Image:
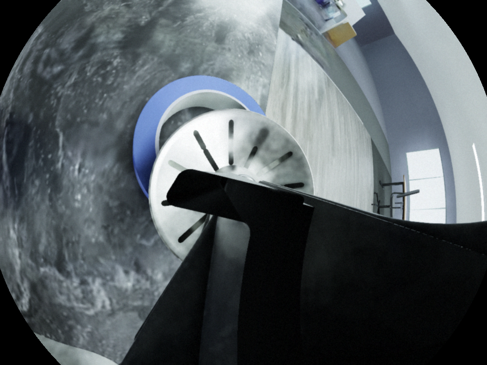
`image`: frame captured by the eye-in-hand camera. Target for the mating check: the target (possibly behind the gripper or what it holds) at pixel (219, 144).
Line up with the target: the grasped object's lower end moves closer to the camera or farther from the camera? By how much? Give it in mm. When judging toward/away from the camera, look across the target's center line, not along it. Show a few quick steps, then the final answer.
Leading end at (233, 193), target at (219, 144)
Gap along the axis ≈ 16.1 mm
Pushed straight in, it lands at (219, 193)
Its miss has a component of 14.3 px closer to the camera
Scale that way ≈ 1.4 px/mm
Offset = 14.3 / 1.4 = 10.2 mm
Final answer: 10.2 mm farther

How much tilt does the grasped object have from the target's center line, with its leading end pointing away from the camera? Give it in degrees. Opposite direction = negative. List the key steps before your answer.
If it were straight, the grasped object would be seen about 32° from end-on
It's seen about 13° from end-on
Its back end leans 32 - 13 = 19° closer to the camera, so its leading end points farther from the camera
Final answer: 19

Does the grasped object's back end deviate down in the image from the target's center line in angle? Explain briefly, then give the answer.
Leading end at (233, 193)
10 mm back along its center line: (237, 192)
If it were straight, that would be at (243, 192)
The difference has a component of 1.8 px up in the image
At about 2.01 px/mm, that's 1.8 / 2.01 = 0.9 mm
Its back end leans asin(0.9 / 10) = 5° that way, so its leading end points down in the image
Final answer: no
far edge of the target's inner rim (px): (261, 135)
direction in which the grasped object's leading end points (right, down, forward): [-0.28, 0.07, 0.96]
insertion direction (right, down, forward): [-0.57, 0.08, 0.82]
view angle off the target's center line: 32°
